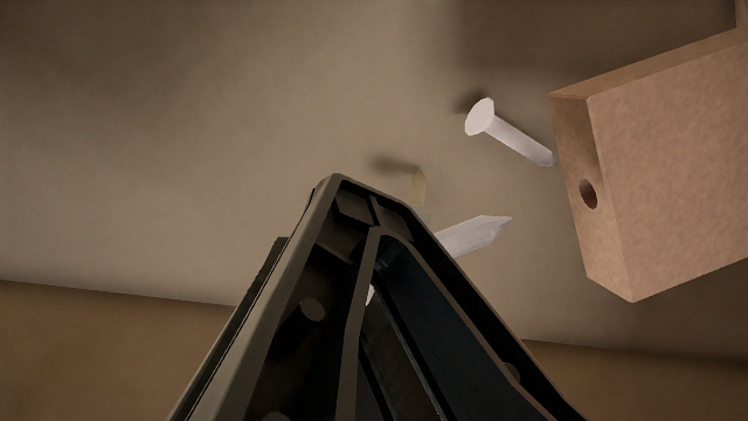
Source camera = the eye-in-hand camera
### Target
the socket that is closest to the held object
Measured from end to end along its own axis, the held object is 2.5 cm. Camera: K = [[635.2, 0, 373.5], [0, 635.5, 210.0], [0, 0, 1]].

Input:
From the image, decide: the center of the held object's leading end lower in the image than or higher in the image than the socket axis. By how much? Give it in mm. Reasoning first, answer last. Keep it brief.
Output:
Leading end at (511, 219), socket at (588, 193)
Gap along the axis ≈ 13.3 mm
Pushed straight in, it lands at (591, 189)
Its miss has a component of 2.8 px up in the image
Scale that way ≈ 6.61 px/mm
Offset = 2.8 / 6.61 = 0.4 mm
Answer: Higher, 0.4 mm
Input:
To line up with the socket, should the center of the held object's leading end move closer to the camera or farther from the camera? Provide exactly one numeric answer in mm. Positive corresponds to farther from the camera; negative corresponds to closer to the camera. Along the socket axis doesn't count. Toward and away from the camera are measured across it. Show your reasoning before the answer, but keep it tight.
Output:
Leading end at (511, 219), socket at (588, 193)
Gap along the axis ≈ 13.3 mm
Pushed straight in, it lands at (591, 189)
Its miss has a component of 5.2 px closer to the camera
Scale that way ≈ 2.95 px/mm
Offset = 5.2 / 2.95 = 1.8 mm
Answer: 1.8
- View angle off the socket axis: 65°
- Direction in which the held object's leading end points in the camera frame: [0.93, -0.35, 0.11]
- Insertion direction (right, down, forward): [0.93, -0.34, 0.12]
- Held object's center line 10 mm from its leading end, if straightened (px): (449, 242)
